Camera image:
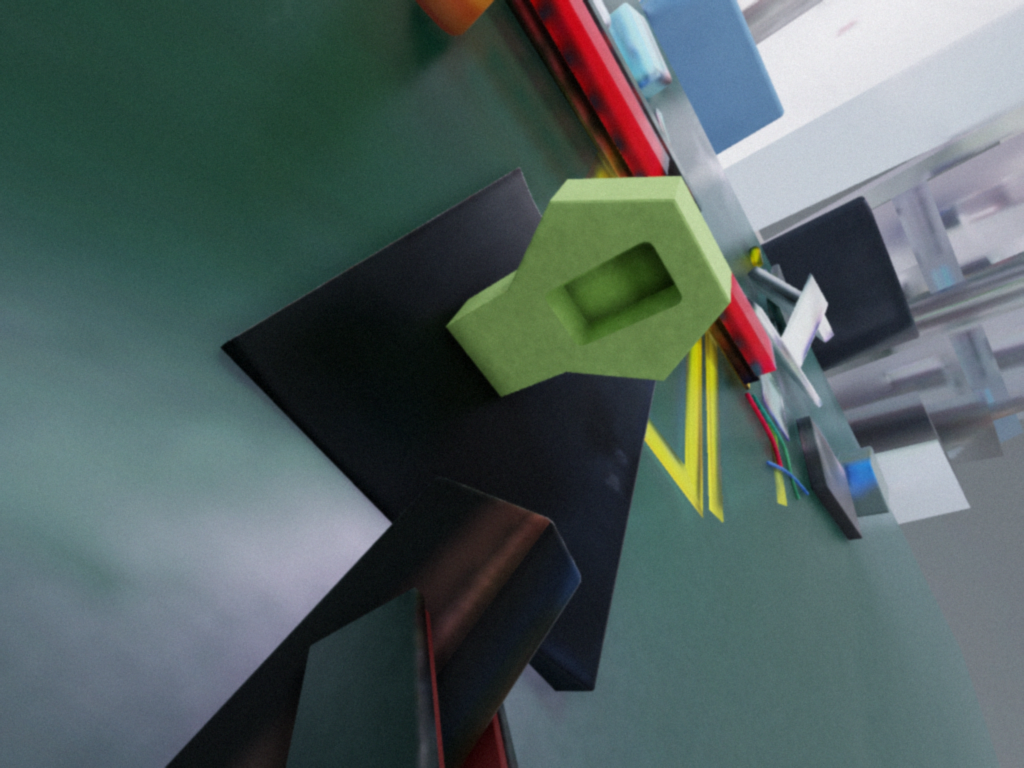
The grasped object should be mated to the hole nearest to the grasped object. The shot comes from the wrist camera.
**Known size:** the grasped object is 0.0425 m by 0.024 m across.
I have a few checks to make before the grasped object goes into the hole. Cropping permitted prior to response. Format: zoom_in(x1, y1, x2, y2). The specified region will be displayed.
zoom_in(310, 110, 840, 640)
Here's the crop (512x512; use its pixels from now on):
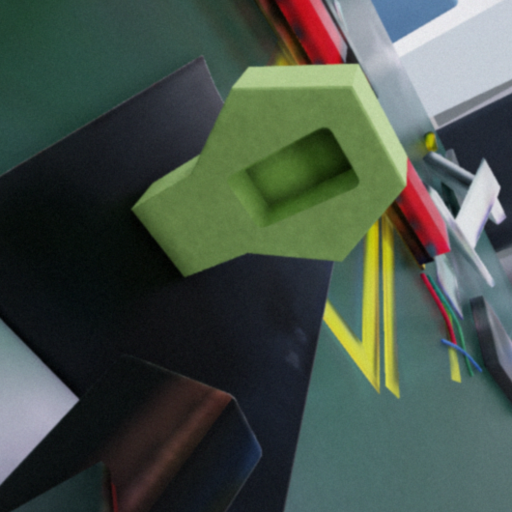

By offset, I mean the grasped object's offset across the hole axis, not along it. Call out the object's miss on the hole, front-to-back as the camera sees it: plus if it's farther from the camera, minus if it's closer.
+21.2 mm

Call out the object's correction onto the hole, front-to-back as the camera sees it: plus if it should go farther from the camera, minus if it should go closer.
-21.2 mm

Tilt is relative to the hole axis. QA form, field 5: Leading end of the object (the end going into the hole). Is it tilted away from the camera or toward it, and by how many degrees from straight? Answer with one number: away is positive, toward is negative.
-15°

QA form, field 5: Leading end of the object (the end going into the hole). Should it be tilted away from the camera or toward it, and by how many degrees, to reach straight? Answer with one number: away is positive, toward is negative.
15°

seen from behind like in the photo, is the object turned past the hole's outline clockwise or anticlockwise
clockwise

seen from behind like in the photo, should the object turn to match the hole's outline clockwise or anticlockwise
anticlockwise

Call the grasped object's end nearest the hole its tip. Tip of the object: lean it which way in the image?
Left

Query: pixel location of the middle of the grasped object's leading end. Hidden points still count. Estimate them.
(191, 397)

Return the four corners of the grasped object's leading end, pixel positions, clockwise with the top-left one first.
(123, 349), (236, 392), (267, 451), (157, 401)

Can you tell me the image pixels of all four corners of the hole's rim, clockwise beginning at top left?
(224, 178), (327, 124), (362, 184), (259, 229)

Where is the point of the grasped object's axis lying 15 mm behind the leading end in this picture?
(155, 442)

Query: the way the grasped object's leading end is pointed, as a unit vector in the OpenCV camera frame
[0.60, -0.63, 0.50]

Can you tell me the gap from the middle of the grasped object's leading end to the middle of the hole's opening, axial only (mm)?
89.2

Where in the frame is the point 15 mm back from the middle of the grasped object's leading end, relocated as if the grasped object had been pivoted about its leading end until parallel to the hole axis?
(170, 445)

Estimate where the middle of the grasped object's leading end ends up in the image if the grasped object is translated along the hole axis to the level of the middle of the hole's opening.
(264, 223)
